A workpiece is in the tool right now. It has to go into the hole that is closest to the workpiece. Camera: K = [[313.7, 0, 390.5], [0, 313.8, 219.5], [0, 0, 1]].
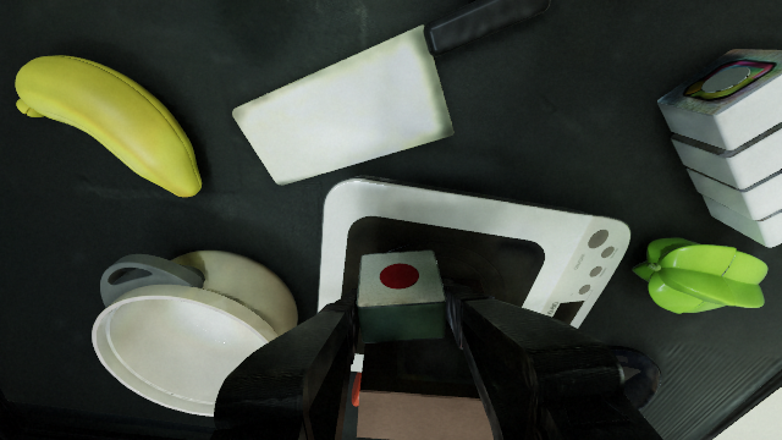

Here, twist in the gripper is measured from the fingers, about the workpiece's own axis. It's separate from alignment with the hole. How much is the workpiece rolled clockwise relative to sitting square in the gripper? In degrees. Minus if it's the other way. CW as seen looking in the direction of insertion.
1
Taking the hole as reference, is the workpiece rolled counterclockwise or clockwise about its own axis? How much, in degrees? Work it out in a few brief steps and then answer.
Across its leading end, its midline runs from (363, 312) to (439, 307)
Matched to the hole, that would run from (363, 311) to (439, 309)
So it's rolled about 3° counterclockwise
So: Counterclockwise, 3°
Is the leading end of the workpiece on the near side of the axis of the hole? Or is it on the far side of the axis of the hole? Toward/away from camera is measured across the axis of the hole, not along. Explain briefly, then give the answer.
Leading end at (401, 310), hole at (443, 338)
Gap along the axis ≈ 4.3 mm
Pushed straight in, it lands at (400, 316)
Its miss has a component of 11.9 px to the far side
Scale that way ≈ 1.59 px/mm
Offset = 11.9 / 1.59 = 7.5 mm
So: Far side
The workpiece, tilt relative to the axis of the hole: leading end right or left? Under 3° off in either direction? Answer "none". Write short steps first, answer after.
Leading end at (401, 310)
20 mm back along its center line: (399, 278)
If it were straight, that would be at (405, 278)
The difference has a component of 6.4 px left
At about 2.16 px/mm, that's 6.4 / 2.16 = 3.0 mm
Its tail end leans asin(3.0 / 20) = 9° that way, so its leading end points right
So: Right
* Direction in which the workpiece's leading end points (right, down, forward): [0.06, 0.87, 0.48]
